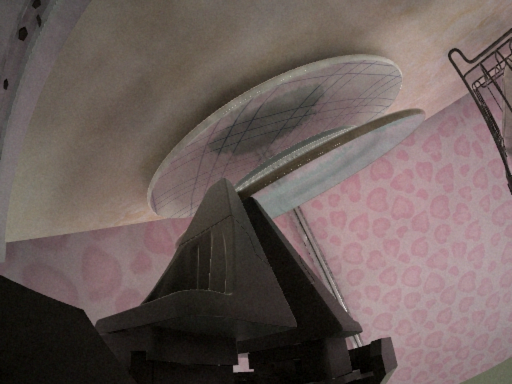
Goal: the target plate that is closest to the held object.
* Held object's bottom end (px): [293, 168]
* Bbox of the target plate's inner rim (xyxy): [154, 62, 399, 216]
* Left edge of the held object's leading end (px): [228, 204]
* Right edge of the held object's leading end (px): [358, 132]
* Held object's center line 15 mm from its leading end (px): [301, 184]
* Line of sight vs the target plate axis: 75°
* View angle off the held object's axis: 79°
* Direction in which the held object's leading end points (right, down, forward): [-0.45, -0.87, 0.19]
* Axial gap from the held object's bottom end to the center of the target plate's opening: 17 mm
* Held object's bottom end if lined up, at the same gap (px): [294, 172]
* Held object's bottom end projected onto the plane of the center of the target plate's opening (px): [284, 151]
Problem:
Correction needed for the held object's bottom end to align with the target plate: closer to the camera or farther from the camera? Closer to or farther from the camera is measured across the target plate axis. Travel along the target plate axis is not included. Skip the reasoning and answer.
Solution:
Farther
